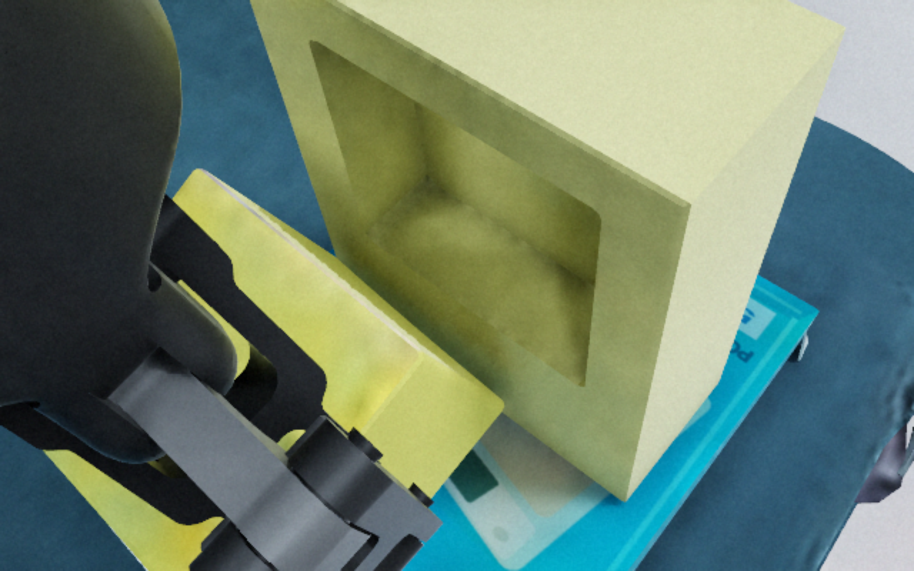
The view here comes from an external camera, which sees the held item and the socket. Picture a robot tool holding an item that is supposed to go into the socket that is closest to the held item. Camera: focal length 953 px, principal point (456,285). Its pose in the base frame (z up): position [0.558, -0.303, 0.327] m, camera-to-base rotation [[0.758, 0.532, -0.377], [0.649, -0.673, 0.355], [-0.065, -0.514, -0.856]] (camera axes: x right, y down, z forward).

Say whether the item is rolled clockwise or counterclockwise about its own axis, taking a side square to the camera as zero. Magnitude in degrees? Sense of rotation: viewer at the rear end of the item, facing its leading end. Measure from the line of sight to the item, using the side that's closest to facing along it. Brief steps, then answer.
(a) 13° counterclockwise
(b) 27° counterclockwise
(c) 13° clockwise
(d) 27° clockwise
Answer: Across its leading end, its midline runs from (271,211) to (474,381)
Square to the camera, that would run from (250,198) to (481,382)
So it's rolled about 27° counterclockwise
Final answer: b
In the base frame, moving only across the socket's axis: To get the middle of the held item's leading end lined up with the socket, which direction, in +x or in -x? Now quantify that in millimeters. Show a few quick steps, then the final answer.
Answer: Move down in the image ≈ 4.2 mm, along [0.89, 0.00, -0.45]
Move away from the camera ≈ -31.3 mm, along [-0.45, 0.00, -0.89]
x: 4.2 × 0.89 + -31.3 × -0.45 = 17.8 mm
Final answer: +x, 17.8 mm
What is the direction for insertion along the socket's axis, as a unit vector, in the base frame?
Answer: [0.00, 1.00, 0.00]
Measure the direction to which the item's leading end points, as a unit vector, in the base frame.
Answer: [0.05, 0.93, 0.35]
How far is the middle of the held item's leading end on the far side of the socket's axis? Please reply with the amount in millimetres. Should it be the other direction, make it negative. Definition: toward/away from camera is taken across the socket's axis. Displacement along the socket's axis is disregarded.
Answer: 31.3
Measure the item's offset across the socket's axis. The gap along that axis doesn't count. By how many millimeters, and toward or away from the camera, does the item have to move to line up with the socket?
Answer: 31.3 mm toward the camera.
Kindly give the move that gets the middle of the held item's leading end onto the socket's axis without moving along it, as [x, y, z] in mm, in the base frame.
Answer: [18.0, 0.0, 26.0]
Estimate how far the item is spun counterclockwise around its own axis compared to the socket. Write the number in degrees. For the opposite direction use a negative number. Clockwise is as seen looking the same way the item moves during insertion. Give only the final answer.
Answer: -1
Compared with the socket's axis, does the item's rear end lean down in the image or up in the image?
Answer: down
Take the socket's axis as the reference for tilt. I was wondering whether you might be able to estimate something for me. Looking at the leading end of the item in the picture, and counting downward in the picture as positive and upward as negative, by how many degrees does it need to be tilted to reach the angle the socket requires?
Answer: +6°
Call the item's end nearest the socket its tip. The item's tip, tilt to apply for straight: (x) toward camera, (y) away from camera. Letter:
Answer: y
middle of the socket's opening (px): (457,227)
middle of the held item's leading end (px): (367,291)
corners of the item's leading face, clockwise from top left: (197,161), (328,249), (511,402), (423,352)
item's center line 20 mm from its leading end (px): (316,355)
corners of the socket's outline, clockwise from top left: (307,35), (601,213), (586,391), (363,236)
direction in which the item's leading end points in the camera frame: [0.62, -0.78, 0.01]
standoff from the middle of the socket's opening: 15.7 mm
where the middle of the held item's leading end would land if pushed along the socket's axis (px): (409,249)
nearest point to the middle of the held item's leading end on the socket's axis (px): (409,274)
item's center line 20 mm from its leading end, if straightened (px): (309,348)
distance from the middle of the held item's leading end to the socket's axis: 31.6 mm
